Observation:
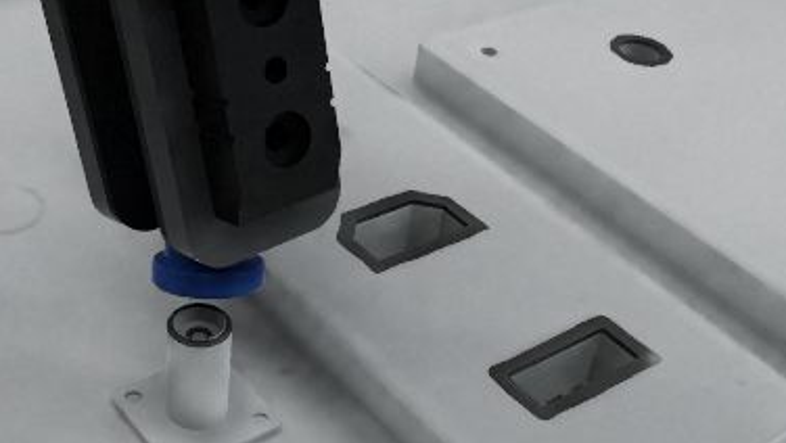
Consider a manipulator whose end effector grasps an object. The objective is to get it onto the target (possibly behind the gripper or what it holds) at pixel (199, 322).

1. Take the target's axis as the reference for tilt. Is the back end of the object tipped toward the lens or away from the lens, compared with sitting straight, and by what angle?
Away from the lens, 23°

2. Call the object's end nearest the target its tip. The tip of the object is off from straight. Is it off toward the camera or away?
toward

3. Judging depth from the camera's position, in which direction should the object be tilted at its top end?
Toward the camera's position

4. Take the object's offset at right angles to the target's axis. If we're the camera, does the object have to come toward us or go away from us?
toward us

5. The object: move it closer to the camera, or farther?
Closer

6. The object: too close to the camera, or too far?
Too far

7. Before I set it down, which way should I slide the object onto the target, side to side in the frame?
Left
